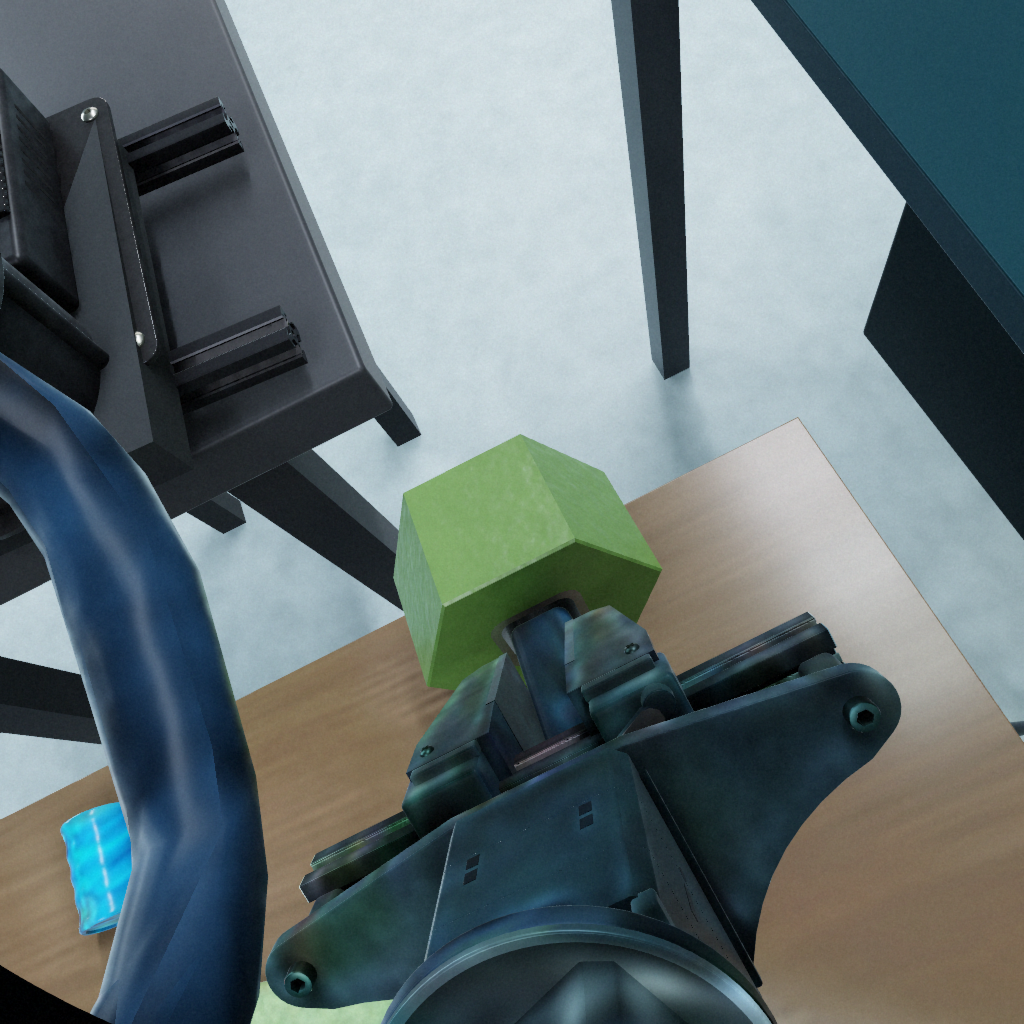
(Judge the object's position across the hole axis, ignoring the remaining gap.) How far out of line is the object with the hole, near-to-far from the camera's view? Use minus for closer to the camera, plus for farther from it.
-6 mm

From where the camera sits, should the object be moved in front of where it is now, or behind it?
behind

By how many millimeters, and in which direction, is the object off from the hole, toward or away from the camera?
6 mm toward the camera

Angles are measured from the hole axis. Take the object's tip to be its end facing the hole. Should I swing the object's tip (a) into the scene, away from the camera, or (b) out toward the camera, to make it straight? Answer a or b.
b

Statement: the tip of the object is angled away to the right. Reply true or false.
true

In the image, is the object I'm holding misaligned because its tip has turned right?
Yes

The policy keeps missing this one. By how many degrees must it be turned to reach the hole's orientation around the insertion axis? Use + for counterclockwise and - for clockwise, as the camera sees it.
-3°
